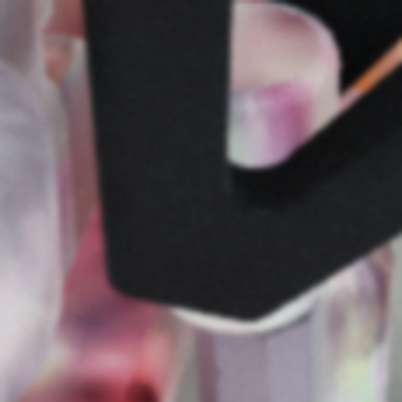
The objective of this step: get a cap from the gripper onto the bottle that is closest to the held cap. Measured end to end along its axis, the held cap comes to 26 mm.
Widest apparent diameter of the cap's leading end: 175 px
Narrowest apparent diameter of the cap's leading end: 116 px
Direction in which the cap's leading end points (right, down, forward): [0.07, 0.72, 0.69]
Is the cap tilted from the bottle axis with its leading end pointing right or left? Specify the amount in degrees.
Left, 2 degrees
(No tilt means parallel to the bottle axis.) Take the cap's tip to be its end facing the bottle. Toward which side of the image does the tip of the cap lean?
Left
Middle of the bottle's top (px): [256, 292]
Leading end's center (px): [238, 277]
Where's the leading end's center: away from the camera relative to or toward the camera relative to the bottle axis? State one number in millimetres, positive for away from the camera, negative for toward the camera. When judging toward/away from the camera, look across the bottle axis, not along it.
-1
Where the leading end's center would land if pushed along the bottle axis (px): [239, 297]
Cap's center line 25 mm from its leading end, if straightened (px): [229, 56]
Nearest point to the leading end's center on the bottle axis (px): [256, 272]
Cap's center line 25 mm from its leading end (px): [237, 54]
